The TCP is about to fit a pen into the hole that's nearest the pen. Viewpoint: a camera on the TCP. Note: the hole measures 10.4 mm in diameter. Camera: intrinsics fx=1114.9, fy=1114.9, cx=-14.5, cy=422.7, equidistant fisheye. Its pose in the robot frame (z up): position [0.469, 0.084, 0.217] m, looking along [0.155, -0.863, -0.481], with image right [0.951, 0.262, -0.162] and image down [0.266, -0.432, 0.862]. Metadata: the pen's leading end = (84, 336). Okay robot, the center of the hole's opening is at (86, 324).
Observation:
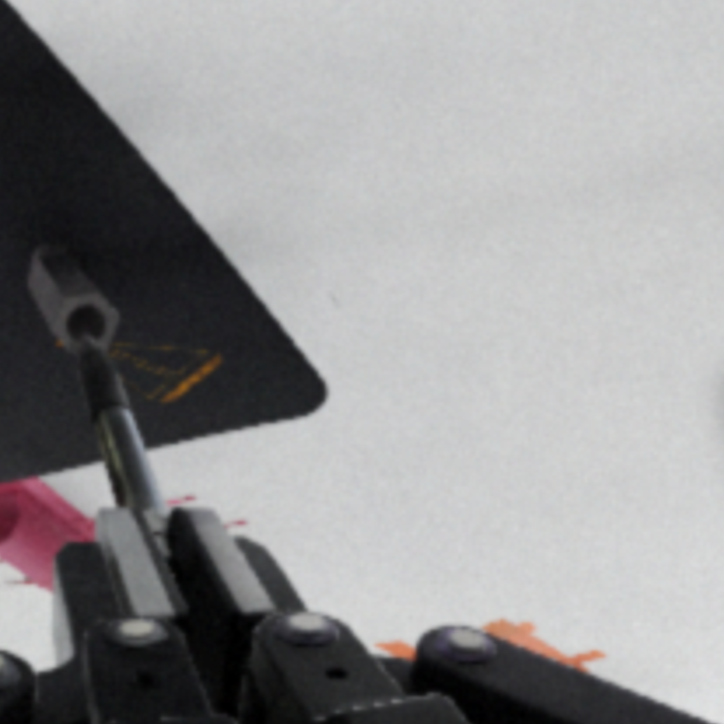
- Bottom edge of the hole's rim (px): (85, 344)
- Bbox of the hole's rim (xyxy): [66, 305, 106, 344]
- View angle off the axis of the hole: 16.5°
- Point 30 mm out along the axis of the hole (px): (106, 355)

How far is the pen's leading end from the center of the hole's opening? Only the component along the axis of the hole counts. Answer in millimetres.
Can't tell exactly at this size: about 0 to 17 mm. A closer look would settle it.
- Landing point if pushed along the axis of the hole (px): (81, 332)
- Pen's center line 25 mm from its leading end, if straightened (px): (101, 363)

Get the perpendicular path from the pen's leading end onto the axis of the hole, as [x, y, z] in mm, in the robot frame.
[0.5, 1.6, -1.6]

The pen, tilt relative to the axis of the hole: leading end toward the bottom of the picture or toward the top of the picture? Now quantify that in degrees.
0.3° up

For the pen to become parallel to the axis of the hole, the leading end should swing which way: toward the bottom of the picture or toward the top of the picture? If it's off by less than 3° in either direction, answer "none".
none

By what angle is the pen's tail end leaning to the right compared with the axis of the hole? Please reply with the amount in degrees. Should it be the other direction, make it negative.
-3.9

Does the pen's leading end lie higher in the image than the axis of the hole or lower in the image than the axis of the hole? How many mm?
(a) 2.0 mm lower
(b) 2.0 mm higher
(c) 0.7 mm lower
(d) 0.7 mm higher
a

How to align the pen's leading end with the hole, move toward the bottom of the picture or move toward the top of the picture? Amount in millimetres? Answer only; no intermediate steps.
2.0 mm up

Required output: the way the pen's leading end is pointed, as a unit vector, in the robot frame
[0.06, -0.67, -0.74]

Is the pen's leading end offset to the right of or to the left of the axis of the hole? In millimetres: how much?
1.1 mm left
